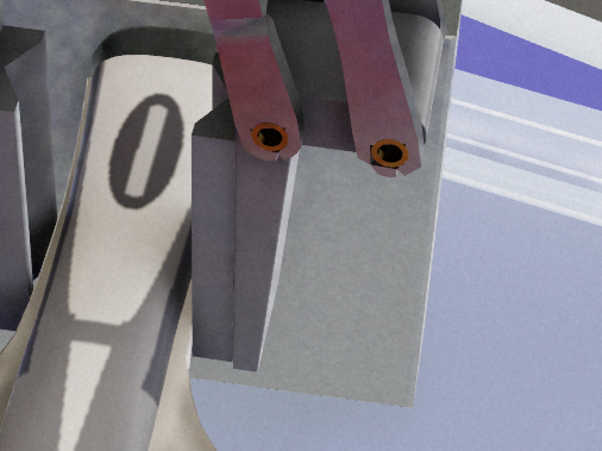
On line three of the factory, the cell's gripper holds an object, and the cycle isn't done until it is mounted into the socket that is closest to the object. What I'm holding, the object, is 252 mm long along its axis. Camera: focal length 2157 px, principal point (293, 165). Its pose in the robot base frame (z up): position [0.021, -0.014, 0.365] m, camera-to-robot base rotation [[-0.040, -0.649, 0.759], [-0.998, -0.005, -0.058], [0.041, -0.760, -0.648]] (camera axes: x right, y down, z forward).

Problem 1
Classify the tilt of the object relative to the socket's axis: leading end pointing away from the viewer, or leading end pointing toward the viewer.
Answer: toward
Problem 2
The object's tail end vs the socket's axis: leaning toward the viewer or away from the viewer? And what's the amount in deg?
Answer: away, 7°
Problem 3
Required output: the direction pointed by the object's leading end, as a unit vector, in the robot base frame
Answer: [0.97, -0.20, 0.12]
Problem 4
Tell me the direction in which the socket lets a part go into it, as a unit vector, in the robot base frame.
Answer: [0.98, -0.18, 0.00]
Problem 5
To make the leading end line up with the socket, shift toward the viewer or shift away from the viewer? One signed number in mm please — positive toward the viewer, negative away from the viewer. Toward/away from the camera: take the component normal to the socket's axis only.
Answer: 3
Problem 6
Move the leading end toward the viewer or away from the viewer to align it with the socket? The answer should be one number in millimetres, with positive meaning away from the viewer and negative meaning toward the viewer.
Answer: -3
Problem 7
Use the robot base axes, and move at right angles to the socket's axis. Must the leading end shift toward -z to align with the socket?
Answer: no
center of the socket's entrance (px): (180, 79)
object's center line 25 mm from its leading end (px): (148, 189)
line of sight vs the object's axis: 47°
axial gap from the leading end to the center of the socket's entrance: 2 mm
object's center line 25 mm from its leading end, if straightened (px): (150, 178)
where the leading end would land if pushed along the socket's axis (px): (176, 90)
